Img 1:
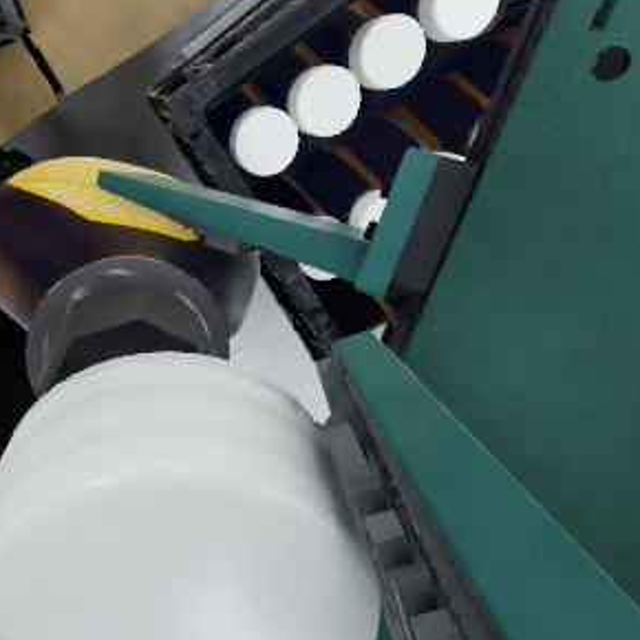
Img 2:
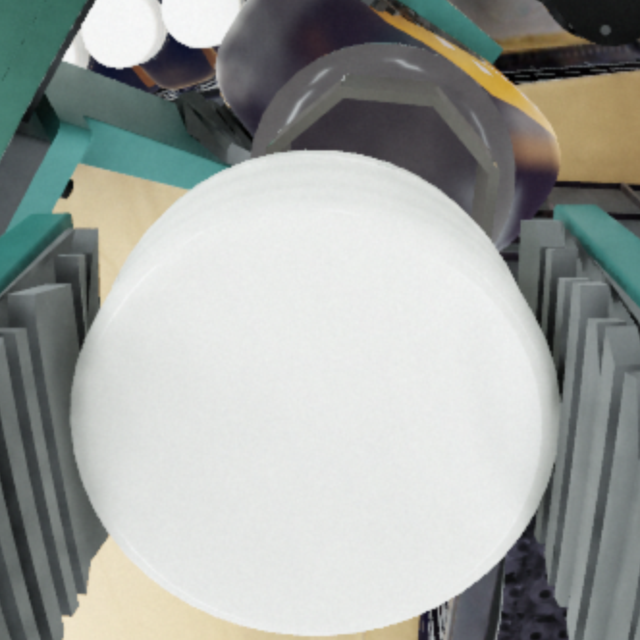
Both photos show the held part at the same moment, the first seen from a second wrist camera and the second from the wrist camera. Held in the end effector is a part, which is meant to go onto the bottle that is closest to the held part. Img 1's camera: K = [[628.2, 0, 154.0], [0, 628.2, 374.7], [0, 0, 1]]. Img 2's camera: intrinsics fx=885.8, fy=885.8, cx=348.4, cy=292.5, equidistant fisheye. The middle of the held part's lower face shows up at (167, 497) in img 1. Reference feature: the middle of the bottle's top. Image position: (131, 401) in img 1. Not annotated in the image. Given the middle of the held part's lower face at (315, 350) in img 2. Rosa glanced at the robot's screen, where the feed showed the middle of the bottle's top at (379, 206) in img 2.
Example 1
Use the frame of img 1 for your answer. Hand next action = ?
Swing the part's tail end 6 degrees to the right and 2 degrees nearer to the camera, pivoting on its leading end. Move the part 3.1 mm to the left and 5.7 mm further from the camera. Then push it straight on.
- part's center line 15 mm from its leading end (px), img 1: (167, 605)
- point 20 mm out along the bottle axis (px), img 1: (138, 469)
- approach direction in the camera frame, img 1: [-0.08, -0.43, 0.90]
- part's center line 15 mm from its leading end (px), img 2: (315, 427)
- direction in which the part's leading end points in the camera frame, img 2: [-0.04, -0.32, 0.95]
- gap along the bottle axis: 34.8 mm
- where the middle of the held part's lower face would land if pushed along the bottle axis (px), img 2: (344, 241)
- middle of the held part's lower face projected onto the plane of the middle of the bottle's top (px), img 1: (146, 367)
